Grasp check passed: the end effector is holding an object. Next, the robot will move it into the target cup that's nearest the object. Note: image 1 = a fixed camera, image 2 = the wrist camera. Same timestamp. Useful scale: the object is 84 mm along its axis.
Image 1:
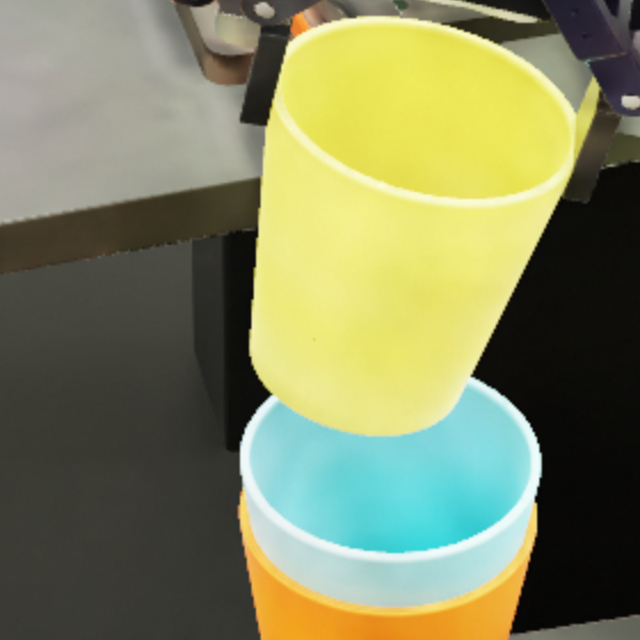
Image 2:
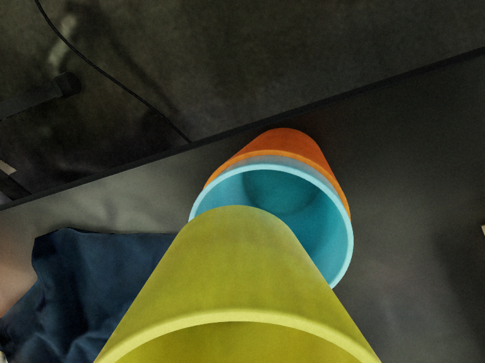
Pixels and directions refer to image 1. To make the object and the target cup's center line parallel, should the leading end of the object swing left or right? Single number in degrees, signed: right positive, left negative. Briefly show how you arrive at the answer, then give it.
Leading end at (354, 369)
50 mm back along its center line: (396, 216)
If it were straight, that would be at (358, 217)
The difference has a component of 37.9 px right
At about 3.98 px/mm, that's 37.9 / 3.98 = 9.5 mm
Its rear end leans asin(9.5 / 50) = 11° that way, so its leading end points left
Answer: 11
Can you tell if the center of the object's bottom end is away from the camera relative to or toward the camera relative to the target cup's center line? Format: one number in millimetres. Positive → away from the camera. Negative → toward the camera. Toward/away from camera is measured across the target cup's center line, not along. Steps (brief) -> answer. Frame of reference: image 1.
Image 1: leading end at (354, 369), target cup at (390, 456)
Image 2: leading end at (236, 265), target cup at (267, 242)
Let g be the gap along the axis, d the offset away from image 1's camera, and s the offset to the right in image 1
s ≈ -10.1 mm
In image 1 it looks 21.9 mm out along the axis: 0.75 g + 0.66 d = 21.9
In image 2 it looks 12.1 mm out along the axis: 0.53 g - 0.82 d - 0.22 s = 12.1
Solving: g = 25.4 mm, d = 4.4 mm
Answer: 4.4
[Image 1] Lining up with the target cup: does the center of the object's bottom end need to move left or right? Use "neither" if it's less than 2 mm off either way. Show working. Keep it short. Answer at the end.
Leading end at (354, 369), target cup at (390, 456)
Gap along the axis ≈ 25.4 mm
Pushed straight in, it lands at (352, 444)
Its miss has a component of 38.5 px left
Scale that way ≈ 3.82 px/mm
Offset = 38.5 / 3.82 = 10.1 mm
Answer: Right
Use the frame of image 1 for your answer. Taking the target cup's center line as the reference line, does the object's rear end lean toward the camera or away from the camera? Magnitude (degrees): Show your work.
If it were straight, the object would be seen about 50° from end-on
It's seen about 53° from end-on
Its rear end leans 53 - 50 = 3° away from the camera, so its leading end points toward the camera
Answer: 3° away
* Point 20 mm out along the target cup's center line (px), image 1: (392, 397)
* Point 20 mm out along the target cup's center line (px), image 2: (262, 266)
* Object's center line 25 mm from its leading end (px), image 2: (236, 301)
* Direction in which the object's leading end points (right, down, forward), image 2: [-0.02, -0.33, 0.94]
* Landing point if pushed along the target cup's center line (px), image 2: (245, 234)
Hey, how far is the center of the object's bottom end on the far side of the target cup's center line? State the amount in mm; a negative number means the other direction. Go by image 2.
-1.0
